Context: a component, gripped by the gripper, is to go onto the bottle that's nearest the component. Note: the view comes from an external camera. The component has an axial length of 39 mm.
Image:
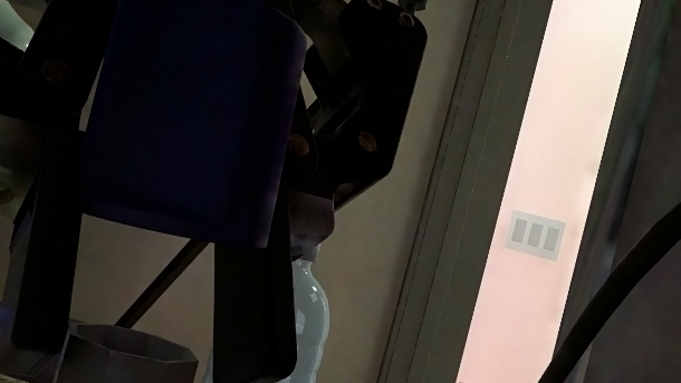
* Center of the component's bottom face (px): [169, 227]
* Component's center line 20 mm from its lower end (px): [193, 117]
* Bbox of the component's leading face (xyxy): [67, 206, 265, 250]
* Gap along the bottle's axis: 21 mm
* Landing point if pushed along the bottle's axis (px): [136, 342]
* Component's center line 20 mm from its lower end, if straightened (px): [199, 119]
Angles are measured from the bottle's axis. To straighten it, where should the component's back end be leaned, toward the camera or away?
It should be leaned away from the camera.
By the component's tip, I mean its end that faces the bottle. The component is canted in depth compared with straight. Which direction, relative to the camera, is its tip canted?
Away from the camera
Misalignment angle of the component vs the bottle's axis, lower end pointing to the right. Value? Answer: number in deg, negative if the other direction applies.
+3.3
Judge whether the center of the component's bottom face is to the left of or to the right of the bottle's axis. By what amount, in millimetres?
0 mm
